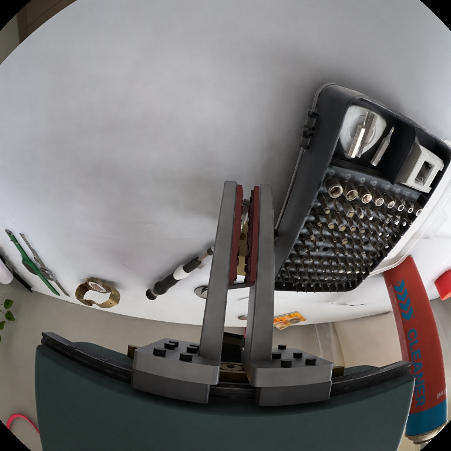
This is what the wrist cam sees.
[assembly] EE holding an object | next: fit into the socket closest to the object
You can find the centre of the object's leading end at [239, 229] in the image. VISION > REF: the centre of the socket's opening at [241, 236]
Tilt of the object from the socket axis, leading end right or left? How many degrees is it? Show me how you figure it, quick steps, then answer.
Leading end at [239, 229]
20 mm back along its center line: [244, 209]
If it were straight, that would be at [246, 209]
The difference has a component of 2.3 px left
At about 2.08 px/mm, that's 2.3 / 2.08 = 1.1 mm
Its tail end leans asin(1.1 / 20) = 3° that way, so its leading end points right
Final answer: 3° right

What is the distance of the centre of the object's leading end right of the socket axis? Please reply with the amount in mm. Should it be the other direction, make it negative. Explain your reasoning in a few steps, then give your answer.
Leading end at [239, 229], socket at [241, 236]
Gap along the axis ≈ 7.6 mm
Pushed straight in, it lands at [237, 235]
Its miss has a component of 3.9 px left
Scale that way ≈ 1.67 px/mm
Offset = 3.9 / 1.67 = 2.3 mm
Final answer: -2.3
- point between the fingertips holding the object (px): [246, 195]
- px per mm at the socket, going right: 1.7
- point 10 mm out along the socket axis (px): [244, 228]
